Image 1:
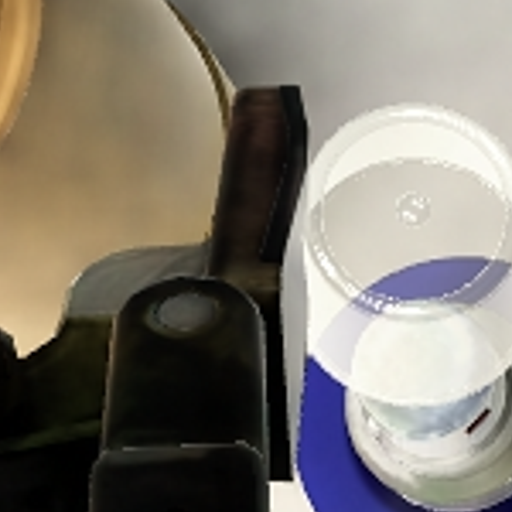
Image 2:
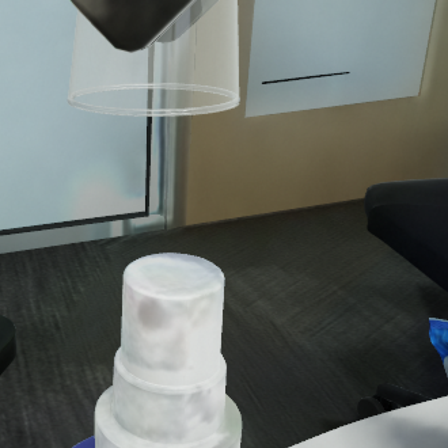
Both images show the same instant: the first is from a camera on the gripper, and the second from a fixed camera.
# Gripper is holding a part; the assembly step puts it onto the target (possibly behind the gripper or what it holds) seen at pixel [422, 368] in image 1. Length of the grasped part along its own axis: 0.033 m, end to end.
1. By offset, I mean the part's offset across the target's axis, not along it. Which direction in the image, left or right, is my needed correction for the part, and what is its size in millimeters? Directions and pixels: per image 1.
Left, 2 mm

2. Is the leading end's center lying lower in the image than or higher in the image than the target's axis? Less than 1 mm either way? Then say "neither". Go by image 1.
Higher

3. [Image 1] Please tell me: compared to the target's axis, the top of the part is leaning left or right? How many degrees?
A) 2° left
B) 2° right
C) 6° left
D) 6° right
D

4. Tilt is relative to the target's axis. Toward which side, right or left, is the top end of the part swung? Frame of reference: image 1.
right
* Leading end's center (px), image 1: (414, 279)
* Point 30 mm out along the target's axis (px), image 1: (393, 326)
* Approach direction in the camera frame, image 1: [0.18, 0.29, 0.94]
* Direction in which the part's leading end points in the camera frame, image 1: [0.08, 0.29, 0.96]
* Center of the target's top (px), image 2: (173, 273)
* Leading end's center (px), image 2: (151, 101)
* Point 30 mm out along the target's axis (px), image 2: (181, 103)
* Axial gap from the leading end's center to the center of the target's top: 30 mm
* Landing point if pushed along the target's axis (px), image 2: (147, 265)
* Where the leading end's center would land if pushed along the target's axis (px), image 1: (440, 326)
